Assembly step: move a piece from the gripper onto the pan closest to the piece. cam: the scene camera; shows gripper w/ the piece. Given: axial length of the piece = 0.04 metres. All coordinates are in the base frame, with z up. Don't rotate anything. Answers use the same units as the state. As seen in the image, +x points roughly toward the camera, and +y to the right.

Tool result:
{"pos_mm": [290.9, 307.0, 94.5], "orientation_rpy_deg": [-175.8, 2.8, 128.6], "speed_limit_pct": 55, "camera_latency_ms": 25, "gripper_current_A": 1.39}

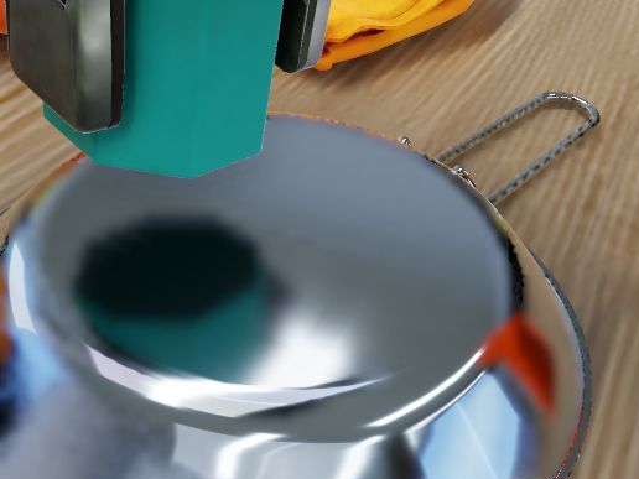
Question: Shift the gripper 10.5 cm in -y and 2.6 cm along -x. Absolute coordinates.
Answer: [264.9, 202.0, 94.5]

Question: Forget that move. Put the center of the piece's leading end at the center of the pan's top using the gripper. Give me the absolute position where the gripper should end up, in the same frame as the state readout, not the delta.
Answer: [302.3, 328.6, 77.0]
